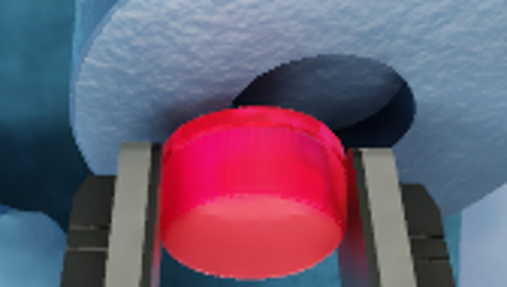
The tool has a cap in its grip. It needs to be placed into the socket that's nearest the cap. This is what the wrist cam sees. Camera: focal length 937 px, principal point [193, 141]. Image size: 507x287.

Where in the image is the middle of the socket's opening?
[321, 118]
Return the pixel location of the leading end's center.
[252, 159]
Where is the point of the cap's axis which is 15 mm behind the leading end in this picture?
[253, 235]
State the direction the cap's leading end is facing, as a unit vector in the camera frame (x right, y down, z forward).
[0.03, -0.83, 0.56]
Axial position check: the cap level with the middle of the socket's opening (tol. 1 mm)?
No
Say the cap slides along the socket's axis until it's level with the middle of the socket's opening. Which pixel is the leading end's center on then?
[249, 128]
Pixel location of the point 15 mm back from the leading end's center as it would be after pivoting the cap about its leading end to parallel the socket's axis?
[258, 232]
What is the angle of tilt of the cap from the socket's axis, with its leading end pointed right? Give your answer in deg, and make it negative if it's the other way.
4
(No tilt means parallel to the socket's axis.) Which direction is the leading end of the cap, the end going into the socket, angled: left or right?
right
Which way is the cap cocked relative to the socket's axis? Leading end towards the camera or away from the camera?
Towards
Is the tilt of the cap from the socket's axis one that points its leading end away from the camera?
No
